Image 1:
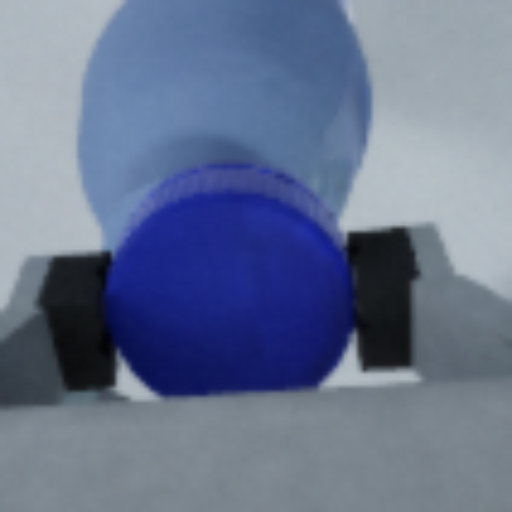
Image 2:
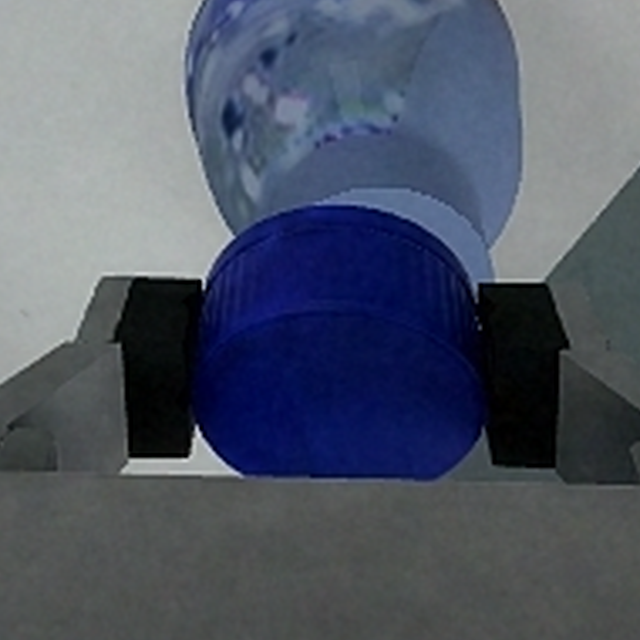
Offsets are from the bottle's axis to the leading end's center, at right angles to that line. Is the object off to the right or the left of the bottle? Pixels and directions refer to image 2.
It's off to the left.

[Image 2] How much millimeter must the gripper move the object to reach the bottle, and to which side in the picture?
7.0 mm to the right

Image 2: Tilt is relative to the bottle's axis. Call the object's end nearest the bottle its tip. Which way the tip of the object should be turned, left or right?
It should be turned to the left.

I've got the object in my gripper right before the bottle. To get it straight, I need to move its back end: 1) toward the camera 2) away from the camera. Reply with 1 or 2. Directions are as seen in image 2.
1

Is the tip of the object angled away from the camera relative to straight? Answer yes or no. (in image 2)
no
